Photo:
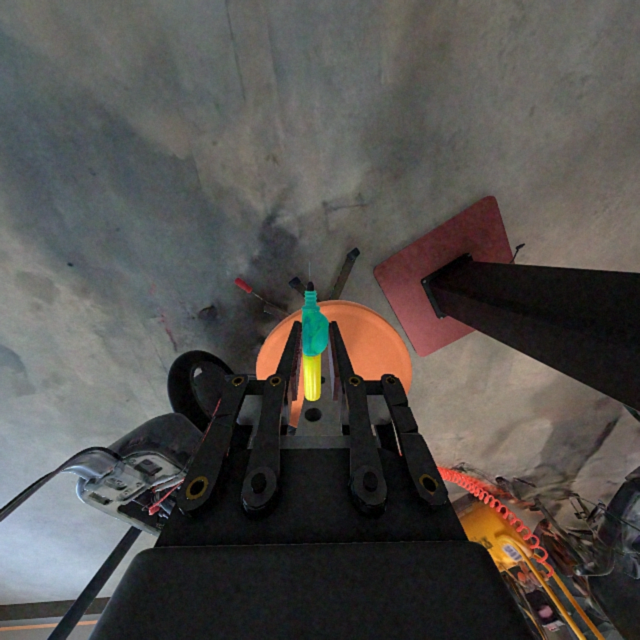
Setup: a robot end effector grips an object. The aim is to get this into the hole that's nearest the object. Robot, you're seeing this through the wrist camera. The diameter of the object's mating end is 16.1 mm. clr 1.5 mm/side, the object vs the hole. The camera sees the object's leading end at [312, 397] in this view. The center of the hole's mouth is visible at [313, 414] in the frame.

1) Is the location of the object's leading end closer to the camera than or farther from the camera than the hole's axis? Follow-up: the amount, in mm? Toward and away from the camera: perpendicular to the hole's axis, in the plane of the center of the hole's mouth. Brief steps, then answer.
Leading end at [312, 397], hole at [313, 414]
Gap along the axis ≈ 34.6 mm
Pushed straight in, it lands at [313, 424]
Its miss has a component of 9.5 px closer to the camera
Scale that way ≈ 0.75 px/mm
Offset = 9.5 / 0.75 = 12.7 mm
Final answer: Closer, 12.7 mm

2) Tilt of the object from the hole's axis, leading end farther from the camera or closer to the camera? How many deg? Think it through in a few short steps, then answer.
If it were straight, the object would be seen about 48° from end-on
It's seen about 53° from end-on
Its rear end leans 53 - 48 = 5° farther from the camera, so its leading end points closer to the camera
Final answer: Closer, 5°
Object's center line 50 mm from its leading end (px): [311, 351]
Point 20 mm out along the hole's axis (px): [312, 400]
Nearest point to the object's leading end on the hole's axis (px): [312, 389]
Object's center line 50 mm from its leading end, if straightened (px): [311, 353]
